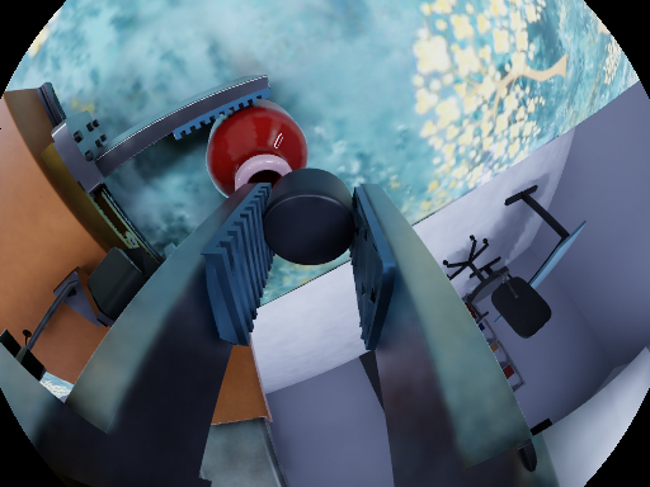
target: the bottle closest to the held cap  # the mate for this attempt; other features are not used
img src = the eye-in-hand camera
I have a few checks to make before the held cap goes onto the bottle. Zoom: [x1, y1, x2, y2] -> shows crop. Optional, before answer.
[170, 120, 380, 330]
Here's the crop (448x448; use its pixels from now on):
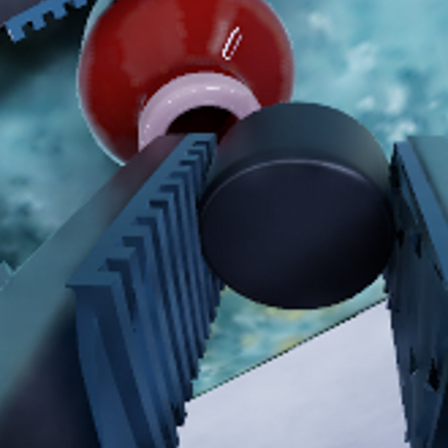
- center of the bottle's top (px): [205, 147]
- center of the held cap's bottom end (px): [300, 182]
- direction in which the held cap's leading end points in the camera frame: [0.01, -0.66, 0.75]
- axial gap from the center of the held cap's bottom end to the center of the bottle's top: 15 mm
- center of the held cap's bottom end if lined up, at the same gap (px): [221, 203]
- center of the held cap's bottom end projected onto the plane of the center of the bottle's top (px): [273, 130]
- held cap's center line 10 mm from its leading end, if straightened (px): [322, 226]
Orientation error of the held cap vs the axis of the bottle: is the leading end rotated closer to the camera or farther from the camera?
farther
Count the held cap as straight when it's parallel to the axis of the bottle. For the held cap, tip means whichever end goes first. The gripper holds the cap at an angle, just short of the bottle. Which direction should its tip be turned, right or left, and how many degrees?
Left, 18 degrees
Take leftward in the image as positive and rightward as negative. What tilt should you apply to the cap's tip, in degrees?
18°
